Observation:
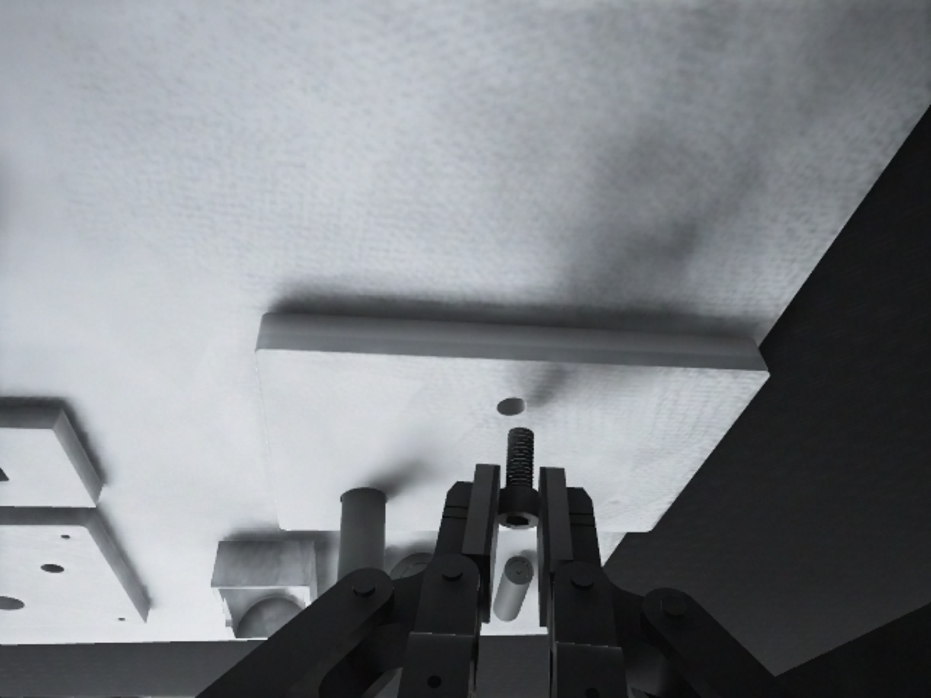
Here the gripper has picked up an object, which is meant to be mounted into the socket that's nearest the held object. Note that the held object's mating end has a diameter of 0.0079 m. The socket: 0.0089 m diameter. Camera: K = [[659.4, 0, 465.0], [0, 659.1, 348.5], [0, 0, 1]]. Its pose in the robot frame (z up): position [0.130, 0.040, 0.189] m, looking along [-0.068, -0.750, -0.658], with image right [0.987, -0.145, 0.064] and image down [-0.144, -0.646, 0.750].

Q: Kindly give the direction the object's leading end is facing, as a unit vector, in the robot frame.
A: [0.15, 0.05, -0.99]

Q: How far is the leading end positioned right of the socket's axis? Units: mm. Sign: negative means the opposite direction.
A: 1.6

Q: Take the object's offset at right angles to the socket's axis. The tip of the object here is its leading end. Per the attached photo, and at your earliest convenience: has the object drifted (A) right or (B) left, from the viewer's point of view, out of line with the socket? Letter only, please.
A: A

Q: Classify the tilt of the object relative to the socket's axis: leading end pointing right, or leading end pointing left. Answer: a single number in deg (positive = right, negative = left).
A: 9

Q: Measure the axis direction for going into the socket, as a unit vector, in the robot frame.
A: [0.00, 0.00, -1.00]

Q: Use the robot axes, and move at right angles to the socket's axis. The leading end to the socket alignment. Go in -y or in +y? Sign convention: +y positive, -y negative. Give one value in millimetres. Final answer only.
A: 2.5

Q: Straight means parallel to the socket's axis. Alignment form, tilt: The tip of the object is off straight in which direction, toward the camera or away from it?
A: The tip is off straight by 3° toward the camera.

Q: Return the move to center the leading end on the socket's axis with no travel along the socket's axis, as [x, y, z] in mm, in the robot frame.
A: [-1.6, 2.5, 0.0]

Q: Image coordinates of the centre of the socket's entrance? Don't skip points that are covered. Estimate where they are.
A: (511, 407)

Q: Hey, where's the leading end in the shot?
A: (520, 433)

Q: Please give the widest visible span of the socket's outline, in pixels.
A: 29

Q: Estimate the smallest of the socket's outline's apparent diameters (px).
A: 17

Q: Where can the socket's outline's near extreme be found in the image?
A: (510, 398)

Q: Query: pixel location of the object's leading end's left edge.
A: (507, 433)

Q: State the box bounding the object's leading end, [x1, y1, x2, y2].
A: [507, 426, 534, 439]

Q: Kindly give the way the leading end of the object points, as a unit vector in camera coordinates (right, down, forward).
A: [0.08, -0.79, 0.60]

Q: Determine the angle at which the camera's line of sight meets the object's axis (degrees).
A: 60

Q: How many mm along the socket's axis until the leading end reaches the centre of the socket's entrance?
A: 8.2 mm

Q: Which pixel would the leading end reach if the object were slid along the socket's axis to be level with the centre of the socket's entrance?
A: (517, 410)
